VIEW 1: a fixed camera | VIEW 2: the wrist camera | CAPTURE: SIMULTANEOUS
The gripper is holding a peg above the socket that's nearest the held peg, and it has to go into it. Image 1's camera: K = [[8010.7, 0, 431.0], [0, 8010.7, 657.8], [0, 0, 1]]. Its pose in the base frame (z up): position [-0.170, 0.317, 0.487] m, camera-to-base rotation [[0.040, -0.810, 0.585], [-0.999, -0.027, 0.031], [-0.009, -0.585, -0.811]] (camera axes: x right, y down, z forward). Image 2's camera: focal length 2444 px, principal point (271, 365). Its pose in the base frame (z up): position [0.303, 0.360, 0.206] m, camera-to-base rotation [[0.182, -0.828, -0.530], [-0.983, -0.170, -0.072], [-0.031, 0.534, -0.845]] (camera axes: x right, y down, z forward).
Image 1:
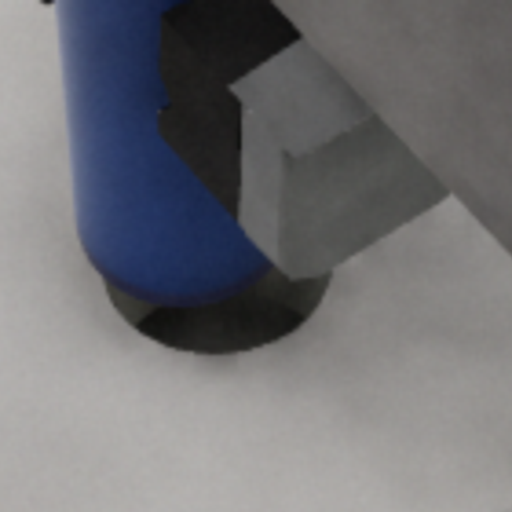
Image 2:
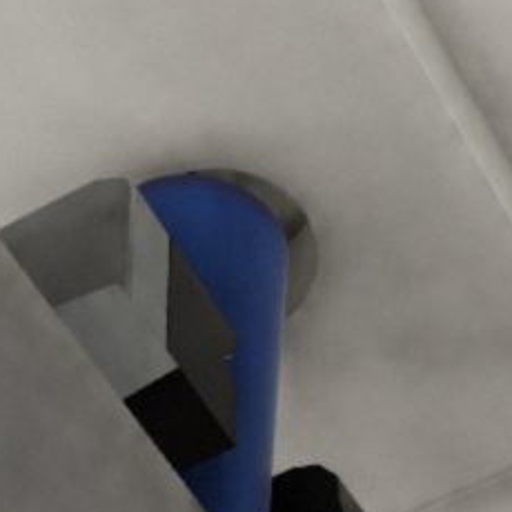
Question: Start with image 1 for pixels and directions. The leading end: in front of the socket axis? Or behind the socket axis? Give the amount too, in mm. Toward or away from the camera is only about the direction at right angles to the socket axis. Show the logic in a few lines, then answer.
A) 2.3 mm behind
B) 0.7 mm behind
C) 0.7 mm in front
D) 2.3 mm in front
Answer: Image 1: leading end at (184, 216), socket at (217, 263)
Image 2: leading end at (192, 249), socket at (218, 257)
Let g be the gap along the axis, d the offset away from image 1's camera, and s the offset to the right in image 1
s ≈ -2.2 mm
In image 1 it looks 3.6 mm out along the axis: 0.63 g + 0.78 d = 3.6
In image 2 it looks -0.5 mm out along the axis: 0.5 g - 0.87 d - 0.01 s = -0.5
Solving: g = 2.9 mm, d = 2.3 mm
So: A
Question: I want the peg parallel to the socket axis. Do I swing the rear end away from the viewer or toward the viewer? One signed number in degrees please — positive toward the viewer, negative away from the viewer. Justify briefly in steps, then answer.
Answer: If it were straight, the peg would be seen about 39° from end-on
It's seen about 31° from end-on
Its rear end leans 39 - 31 = 8° toward the viewer, so its leading end points away from the viewer
So: -8
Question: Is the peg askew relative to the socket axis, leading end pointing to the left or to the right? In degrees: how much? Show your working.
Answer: Leading end at (184, 216)
20 mm back along its center line: (173, 70)
If it were straight, that would be at (175, 40)
The difference has a component of 3.5 px to the left
At about 13.97 px/mm, that's 3.5 / 13.97 = 0.3 mm
Its rear end leans asin(0.3 / 20) = 1° that way, so its leading end points to the right
So: 1 deg right
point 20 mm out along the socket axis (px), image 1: (208, 89)
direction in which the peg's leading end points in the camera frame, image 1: [0.01, 0.47, 0.88]
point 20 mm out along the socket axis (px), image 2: (206, 383)
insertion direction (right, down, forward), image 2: [0.03, -0.53, 0.84]
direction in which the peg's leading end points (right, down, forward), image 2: [0.05, -0.64, 0.77]
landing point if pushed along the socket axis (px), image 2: (194, 232)
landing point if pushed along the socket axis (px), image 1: (186, 240)
